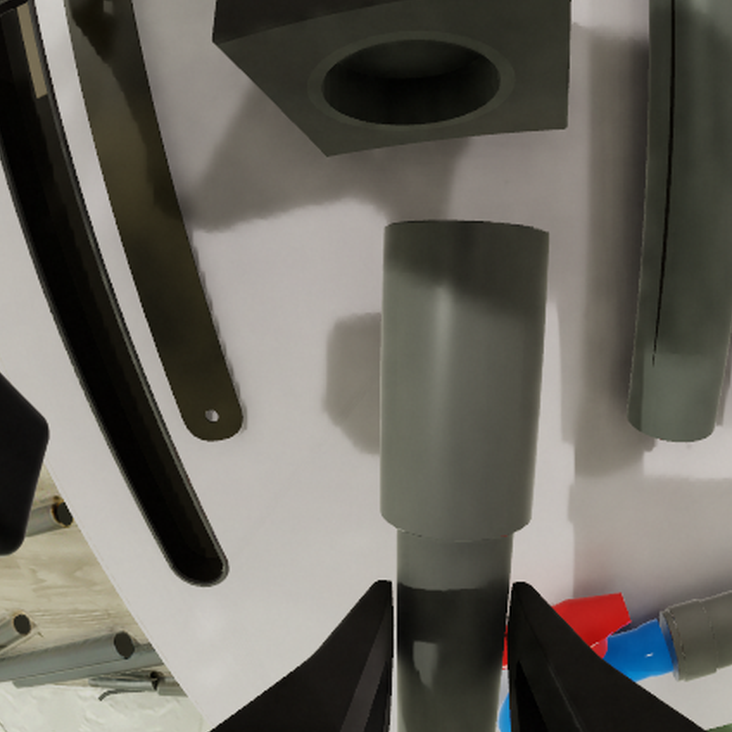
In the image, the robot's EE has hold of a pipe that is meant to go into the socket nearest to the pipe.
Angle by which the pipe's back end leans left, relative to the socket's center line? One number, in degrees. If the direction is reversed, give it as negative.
5

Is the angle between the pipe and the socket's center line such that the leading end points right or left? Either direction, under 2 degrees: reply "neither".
right

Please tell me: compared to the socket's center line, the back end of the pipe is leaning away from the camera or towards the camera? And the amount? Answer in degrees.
away, 12 degrees

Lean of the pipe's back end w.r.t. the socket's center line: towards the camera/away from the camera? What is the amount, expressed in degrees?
away, 12 degrees

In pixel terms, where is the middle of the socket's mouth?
x=411, y=87

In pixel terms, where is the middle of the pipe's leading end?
x=466, y=228

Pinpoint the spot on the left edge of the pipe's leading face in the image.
x=384, y=226

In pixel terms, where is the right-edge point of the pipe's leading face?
x=548, y=233

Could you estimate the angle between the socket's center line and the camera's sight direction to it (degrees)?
60 degrees

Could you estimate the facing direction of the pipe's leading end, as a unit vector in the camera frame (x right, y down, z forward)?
[0.03, -0.96, -0.28]

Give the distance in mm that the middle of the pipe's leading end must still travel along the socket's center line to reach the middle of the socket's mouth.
27.3 mm

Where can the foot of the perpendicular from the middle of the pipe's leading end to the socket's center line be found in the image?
x=418, y=232

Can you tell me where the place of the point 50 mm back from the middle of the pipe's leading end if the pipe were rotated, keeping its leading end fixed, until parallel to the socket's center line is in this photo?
x=484, y=539

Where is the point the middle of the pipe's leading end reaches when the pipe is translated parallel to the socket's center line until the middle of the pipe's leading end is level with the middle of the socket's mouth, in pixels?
x=456, y=83

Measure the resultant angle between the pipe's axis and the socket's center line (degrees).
13 degrees
